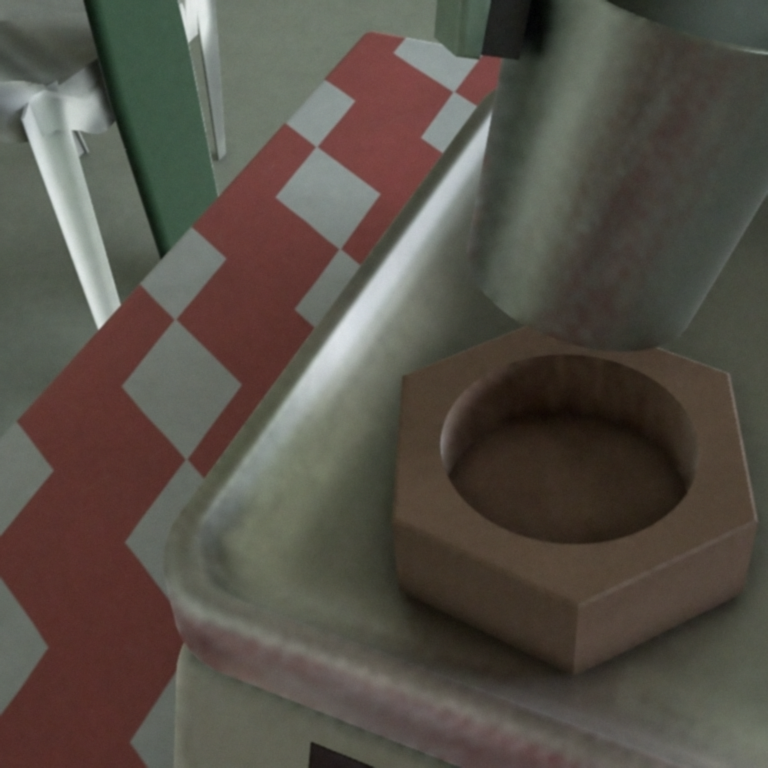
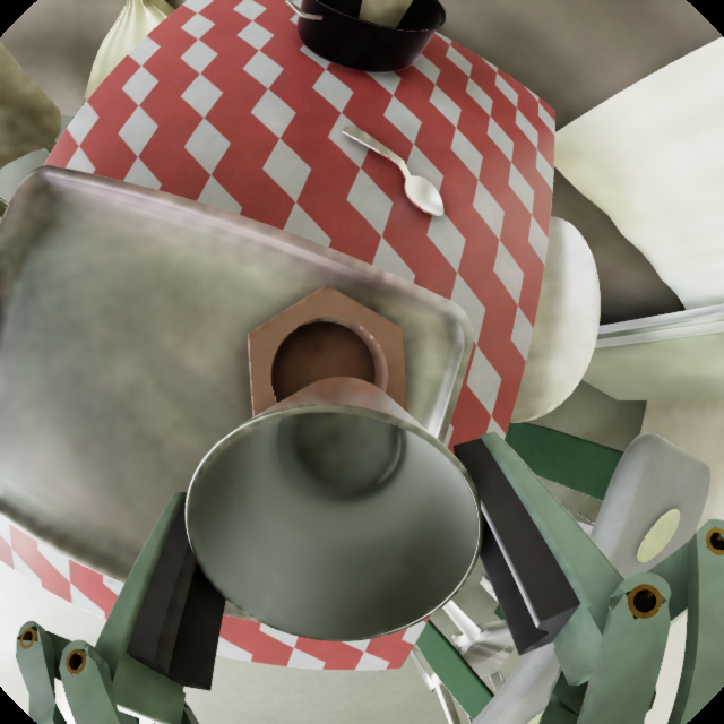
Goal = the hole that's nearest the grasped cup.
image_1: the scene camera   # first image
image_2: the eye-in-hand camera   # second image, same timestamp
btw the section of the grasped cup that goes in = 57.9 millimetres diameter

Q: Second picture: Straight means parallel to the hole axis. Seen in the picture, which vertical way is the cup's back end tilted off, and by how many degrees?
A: Down, 6°

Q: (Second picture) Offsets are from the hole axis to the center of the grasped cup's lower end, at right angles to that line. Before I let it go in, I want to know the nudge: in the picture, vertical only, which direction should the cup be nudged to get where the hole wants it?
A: Up

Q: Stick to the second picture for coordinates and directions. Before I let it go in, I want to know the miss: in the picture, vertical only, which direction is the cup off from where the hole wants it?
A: Down

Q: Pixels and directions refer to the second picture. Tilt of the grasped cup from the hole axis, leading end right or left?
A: right

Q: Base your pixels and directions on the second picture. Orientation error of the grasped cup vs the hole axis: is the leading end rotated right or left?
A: right
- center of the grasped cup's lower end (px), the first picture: (579,277)
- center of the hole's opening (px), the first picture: (568,442)
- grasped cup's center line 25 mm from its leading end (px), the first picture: (613,186)
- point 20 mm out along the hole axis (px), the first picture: (571,382)
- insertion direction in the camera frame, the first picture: [0.07, 0.71, 0.70]
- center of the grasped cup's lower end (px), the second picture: (342,439)
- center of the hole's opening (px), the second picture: (331,376)
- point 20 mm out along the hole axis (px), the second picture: (339,379)
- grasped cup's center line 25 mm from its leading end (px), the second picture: (339,463)
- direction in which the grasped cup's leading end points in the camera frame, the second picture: [-0.02, -0.12, 0.99]
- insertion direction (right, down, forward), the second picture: [-0.28, -0.01, 0.96]
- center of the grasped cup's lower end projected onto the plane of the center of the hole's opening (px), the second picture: (329,426)
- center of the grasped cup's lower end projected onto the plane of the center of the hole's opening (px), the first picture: (574,367)

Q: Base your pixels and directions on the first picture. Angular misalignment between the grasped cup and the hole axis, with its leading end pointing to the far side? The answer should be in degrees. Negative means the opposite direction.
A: -7
